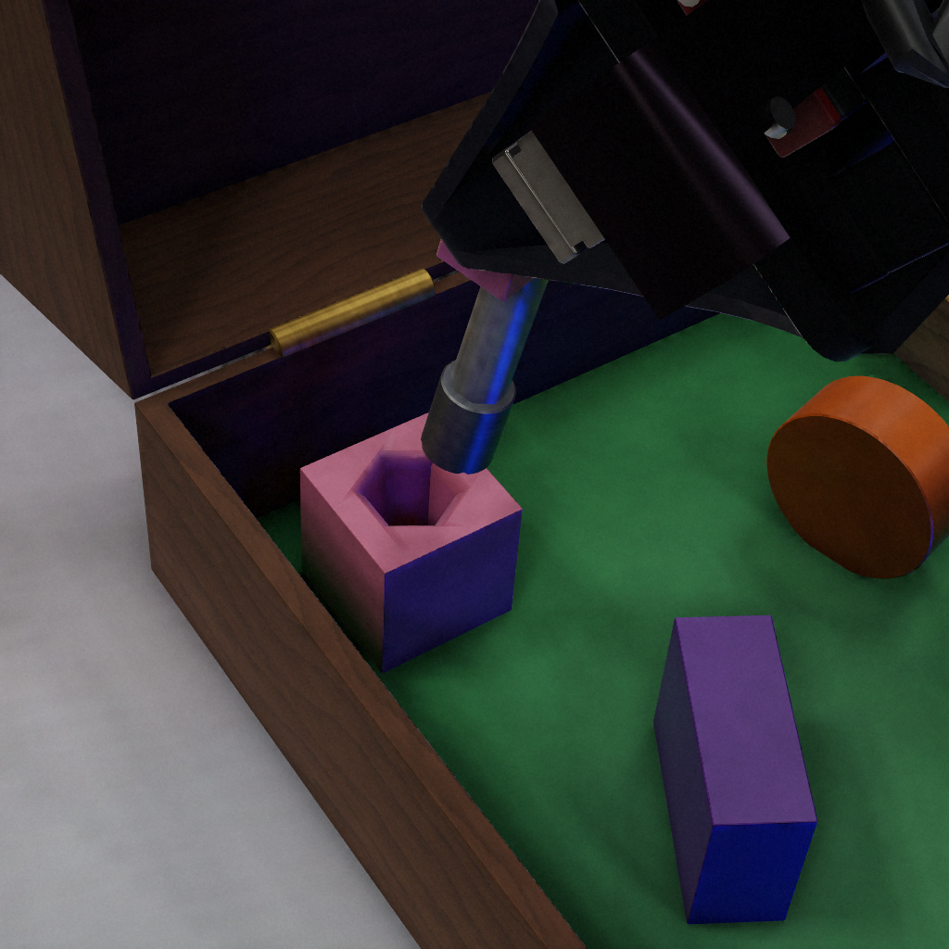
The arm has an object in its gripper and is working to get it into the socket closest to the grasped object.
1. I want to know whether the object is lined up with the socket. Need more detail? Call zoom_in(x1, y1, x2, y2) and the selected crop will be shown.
zoom_in(210, 150, 720, 660)
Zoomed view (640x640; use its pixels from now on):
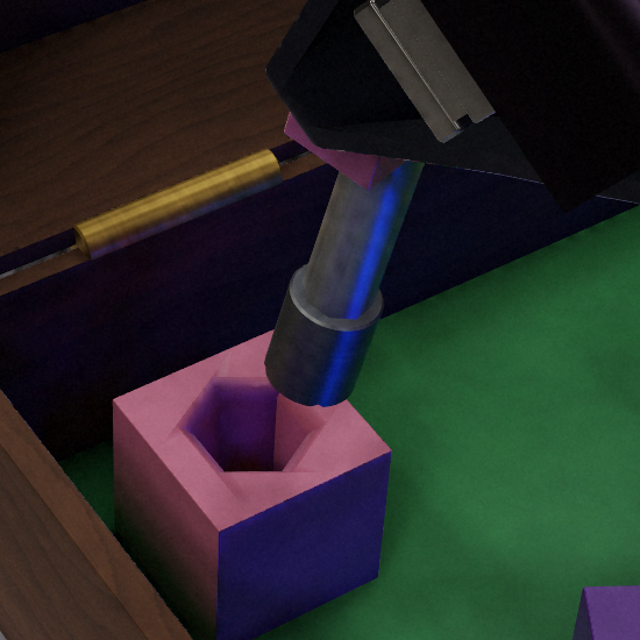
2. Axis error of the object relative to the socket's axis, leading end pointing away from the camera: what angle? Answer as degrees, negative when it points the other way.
0
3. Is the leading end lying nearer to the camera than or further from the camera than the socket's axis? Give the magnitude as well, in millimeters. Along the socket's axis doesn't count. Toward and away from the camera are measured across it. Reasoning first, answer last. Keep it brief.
Leading end at (309, 373), socket at (252, 424)
Gap along the axis ≈ 16.5 mm
Pushed straight in, it lands at (303, 463)
Its miss has a component of 36.3 px nearer to the camera
Scale that way ≈ 5.88 px/mm
Offset = 36.3 / 5.88 = 6.2 mm
Final answer: Nearer, 6.2 mm
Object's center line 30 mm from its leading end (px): (371, 195)
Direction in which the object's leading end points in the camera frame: [-0.24, 0.65, 0.72]
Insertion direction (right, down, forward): [-0.05, 0.68, 0.73]
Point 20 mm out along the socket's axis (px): (256, 313)
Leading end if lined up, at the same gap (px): (256, 333)
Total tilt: 11°
